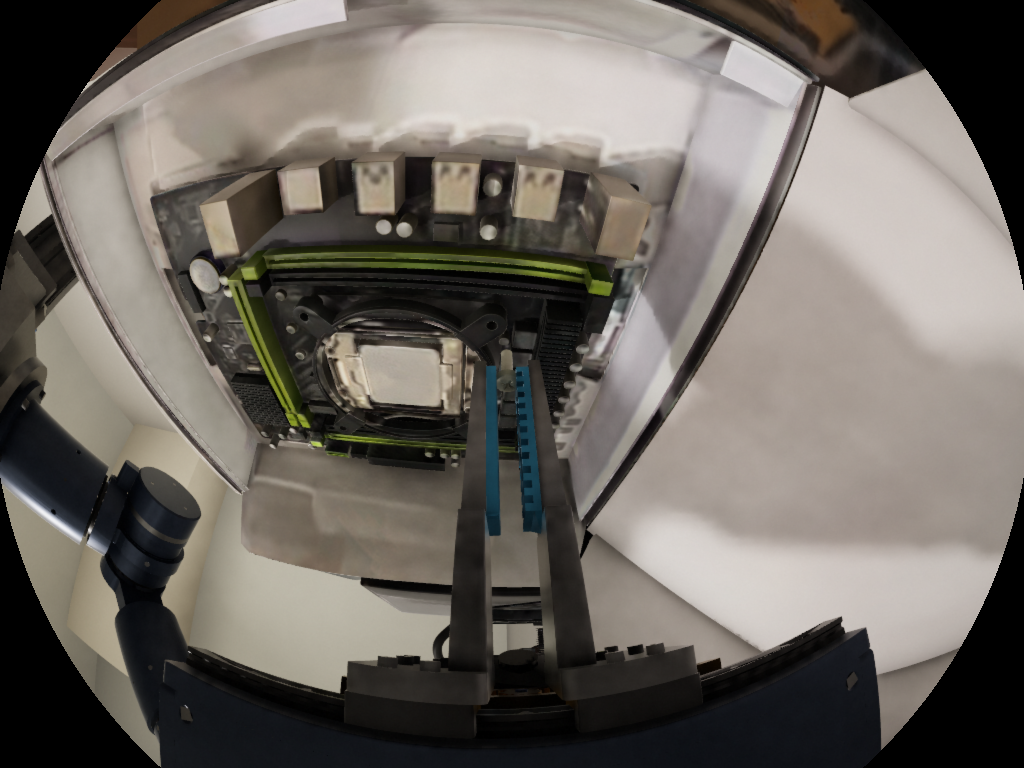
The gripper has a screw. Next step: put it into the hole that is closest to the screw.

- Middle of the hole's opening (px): (491, 325)
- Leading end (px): (506, 352)
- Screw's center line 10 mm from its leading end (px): (507, 373)
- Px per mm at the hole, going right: 2.6
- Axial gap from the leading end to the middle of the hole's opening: 18 mm
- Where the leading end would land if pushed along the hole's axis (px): (505, 321)
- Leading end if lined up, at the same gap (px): (491, 357)
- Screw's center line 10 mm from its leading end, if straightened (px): (506, 373)
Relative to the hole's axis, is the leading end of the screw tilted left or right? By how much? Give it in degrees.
0°
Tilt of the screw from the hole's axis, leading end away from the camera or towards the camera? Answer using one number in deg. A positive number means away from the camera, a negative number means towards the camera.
0
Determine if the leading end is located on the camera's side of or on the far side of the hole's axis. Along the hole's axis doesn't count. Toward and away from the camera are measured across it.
Camera's side
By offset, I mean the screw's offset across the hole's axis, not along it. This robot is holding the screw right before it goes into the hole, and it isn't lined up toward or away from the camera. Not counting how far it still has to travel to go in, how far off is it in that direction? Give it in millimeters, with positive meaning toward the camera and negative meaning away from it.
+2 mm
